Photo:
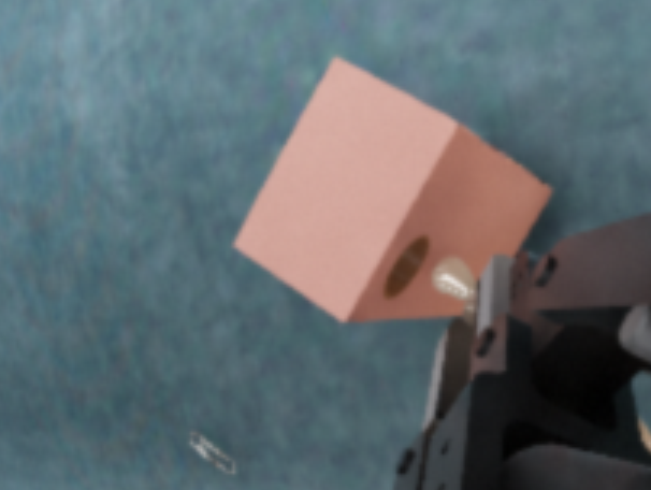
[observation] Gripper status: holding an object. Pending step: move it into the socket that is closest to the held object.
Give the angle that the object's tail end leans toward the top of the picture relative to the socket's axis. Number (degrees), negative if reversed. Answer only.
-6

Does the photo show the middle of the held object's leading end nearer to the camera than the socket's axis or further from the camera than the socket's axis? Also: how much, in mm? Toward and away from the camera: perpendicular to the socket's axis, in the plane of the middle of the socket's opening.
Hard to tell from this view: somewhere between 4.0 mm nearer and 6.0 mm further. I'd look again from closer, or from another side.

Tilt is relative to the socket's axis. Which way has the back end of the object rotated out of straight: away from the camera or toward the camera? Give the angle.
Toward the camera, 4°

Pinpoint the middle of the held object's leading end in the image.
(440, 267)

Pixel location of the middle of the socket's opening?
(406, 267)

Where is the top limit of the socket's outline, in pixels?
(425, 238)

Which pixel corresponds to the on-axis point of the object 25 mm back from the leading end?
(524, 336)

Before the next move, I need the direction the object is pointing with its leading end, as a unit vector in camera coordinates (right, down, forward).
[-0.72, -0.62, 0.32]

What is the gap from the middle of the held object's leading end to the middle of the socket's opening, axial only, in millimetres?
7.1 mm

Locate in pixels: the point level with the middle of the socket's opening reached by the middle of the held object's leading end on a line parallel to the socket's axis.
(414, 250)
